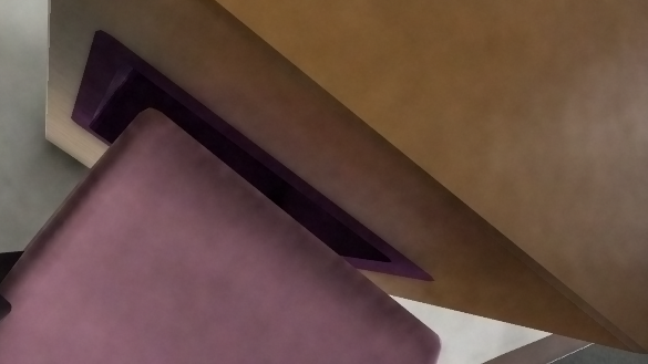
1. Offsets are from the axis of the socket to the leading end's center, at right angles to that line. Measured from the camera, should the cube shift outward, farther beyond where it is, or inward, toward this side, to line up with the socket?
Outward
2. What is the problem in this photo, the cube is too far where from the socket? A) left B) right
B
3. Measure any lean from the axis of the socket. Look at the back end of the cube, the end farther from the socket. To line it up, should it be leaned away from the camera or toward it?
Away
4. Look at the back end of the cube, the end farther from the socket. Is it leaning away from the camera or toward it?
Toward it
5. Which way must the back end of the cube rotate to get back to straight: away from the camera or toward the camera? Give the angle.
Away from the camera, 7°
